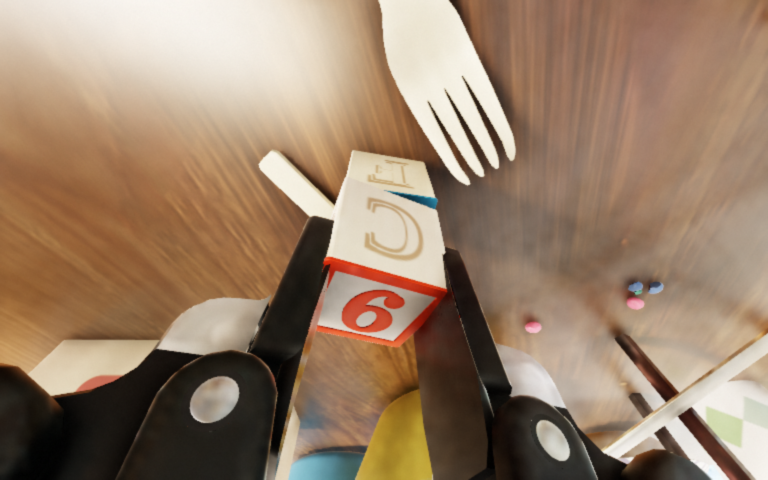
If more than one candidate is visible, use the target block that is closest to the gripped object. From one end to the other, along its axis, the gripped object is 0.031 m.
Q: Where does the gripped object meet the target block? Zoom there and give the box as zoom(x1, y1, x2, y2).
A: zoom(270, 80, 530, 340)
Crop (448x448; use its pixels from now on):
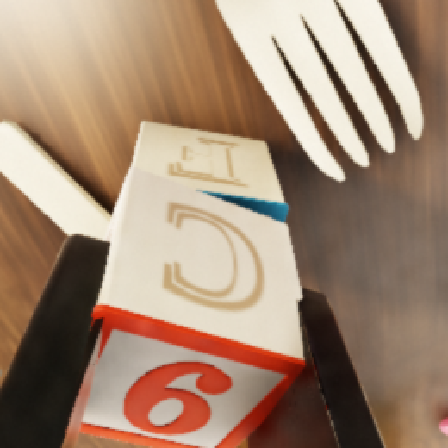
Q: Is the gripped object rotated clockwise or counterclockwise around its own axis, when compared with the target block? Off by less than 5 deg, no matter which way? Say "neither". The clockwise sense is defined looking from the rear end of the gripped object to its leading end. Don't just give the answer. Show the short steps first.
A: Across its leading end, its midline runs from (106, 230) to (250, 279)
Matched to the target block, that would run from (103, 244) to (256, 267)
So it's rolled about 13° clockwise
=> clockwise
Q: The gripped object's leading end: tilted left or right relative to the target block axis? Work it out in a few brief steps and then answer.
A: Leading end at (181, 256)
30 mm back along its center line: (167, 397)
If it were straight, that would be at (176, 381)
The difference has a component of 9.2 px left
At about 7.35 px/mm, that's 9.2 / 7.35 = 1.3 mm
Its rear end leans asin(1.3 / 30) = 2° that way, so its leading end points right
=> right
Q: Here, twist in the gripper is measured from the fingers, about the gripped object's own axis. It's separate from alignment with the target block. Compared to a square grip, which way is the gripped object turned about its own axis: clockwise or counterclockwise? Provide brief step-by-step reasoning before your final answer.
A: Across its leading end, its midline runs from (106, 230) to (250, 279)
Square in the fingers, that would run from (104, 236) to (253, 274)
So it's rolled about 6° clockwise
=> clockwise
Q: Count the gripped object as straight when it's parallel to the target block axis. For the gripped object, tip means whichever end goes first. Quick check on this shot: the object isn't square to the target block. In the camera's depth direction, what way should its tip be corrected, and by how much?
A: Away from the camera, 7°
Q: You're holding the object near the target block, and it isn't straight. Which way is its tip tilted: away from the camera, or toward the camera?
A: toward
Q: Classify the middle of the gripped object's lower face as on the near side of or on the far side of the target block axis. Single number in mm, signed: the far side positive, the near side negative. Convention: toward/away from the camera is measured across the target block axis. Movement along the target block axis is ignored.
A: -2.2
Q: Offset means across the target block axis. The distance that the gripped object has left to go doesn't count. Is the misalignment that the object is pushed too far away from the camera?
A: No
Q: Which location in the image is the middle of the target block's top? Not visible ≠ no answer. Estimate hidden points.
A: (195, 259)
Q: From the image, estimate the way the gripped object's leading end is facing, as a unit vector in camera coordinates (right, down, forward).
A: [0.04, -0.69, 0.73]
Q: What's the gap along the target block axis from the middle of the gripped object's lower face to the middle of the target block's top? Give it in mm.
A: 2.3 mm
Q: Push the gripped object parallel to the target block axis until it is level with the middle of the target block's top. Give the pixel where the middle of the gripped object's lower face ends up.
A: (181, 249)
